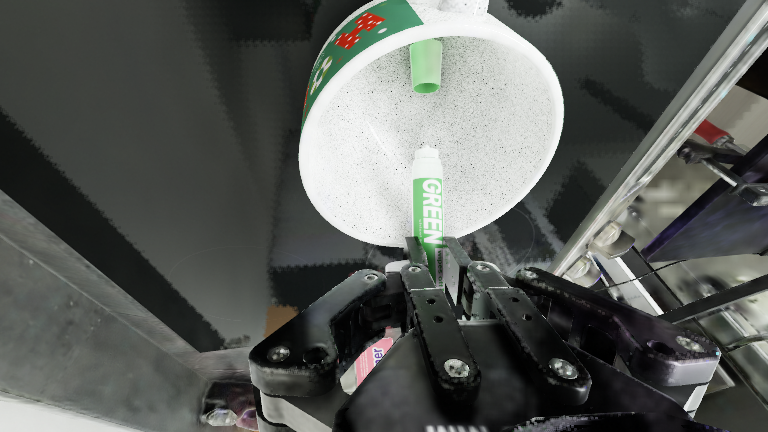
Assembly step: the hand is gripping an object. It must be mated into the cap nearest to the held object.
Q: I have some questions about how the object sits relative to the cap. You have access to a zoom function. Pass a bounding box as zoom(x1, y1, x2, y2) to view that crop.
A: zoom(320, 30, 500, 210)
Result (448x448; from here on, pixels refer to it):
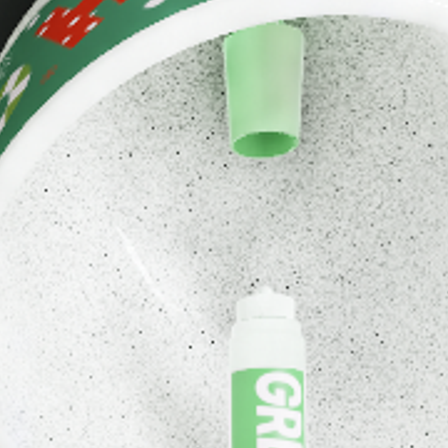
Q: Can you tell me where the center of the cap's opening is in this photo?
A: (264, 144)
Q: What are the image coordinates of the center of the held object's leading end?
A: (264, 287)
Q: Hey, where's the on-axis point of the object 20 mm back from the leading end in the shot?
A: (266, 370)
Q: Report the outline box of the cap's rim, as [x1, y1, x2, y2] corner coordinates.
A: [233, 131, 295, 157]
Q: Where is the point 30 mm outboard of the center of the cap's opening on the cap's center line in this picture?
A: (264, 275)
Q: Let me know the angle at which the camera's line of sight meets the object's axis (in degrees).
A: 72
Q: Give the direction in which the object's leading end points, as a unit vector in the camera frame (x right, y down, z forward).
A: [0.00, -1.00, 0.08]
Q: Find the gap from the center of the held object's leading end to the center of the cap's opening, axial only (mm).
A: 31.7
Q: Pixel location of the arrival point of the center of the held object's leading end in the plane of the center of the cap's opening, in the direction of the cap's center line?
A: (264, 153)
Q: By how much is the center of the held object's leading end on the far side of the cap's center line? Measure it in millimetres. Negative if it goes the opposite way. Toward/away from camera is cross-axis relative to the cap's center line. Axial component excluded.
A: 4.8
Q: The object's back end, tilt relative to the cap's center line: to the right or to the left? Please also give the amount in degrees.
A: 1° right
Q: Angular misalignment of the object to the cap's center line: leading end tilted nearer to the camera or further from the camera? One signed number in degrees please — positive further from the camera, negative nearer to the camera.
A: 5
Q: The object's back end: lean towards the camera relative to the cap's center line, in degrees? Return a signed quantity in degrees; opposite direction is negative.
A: 5
